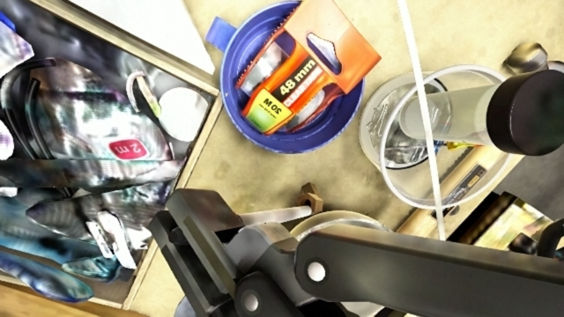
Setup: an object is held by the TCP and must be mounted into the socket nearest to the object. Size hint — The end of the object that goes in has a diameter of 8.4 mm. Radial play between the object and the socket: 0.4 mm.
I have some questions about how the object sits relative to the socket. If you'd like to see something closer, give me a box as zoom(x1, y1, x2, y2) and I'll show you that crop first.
zoom(240, 160, 340, 260)
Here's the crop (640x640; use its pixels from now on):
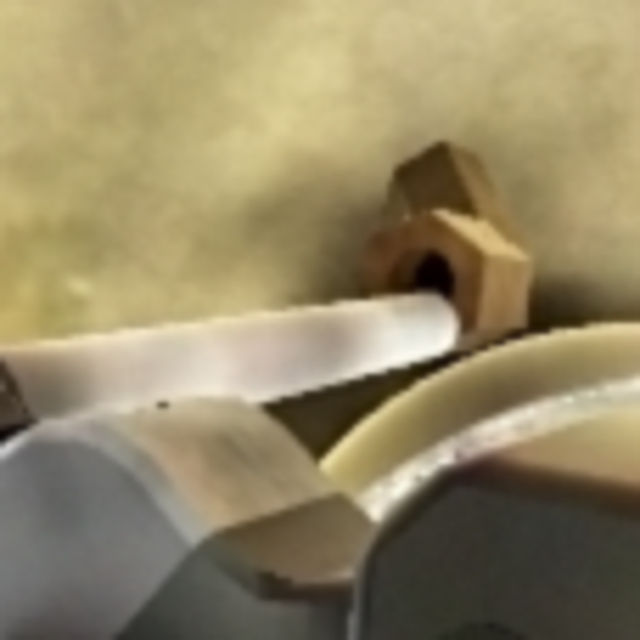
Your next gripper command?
Tilt the object's rear end 3 deg up in the image, pivoting on its leading end. Shift the object 5.6 mm up in the image and 1.4 mm farther from the camera. Then push it straight in.
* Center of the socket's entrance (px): (421, 281)
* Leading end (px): (428, 324)
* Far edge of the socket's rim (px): (388, 280)
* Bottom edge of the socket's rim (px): (420, 316)
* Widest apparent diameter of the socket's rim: 70 px
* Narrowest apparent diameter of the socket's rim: 65 px
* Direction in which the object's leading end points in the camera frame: [0.38, 0.14, 0.91]
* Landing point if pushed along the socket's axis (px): (430, 324)
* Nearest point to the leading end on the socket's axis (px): (419, 281)
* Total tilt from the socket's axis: 3 deg
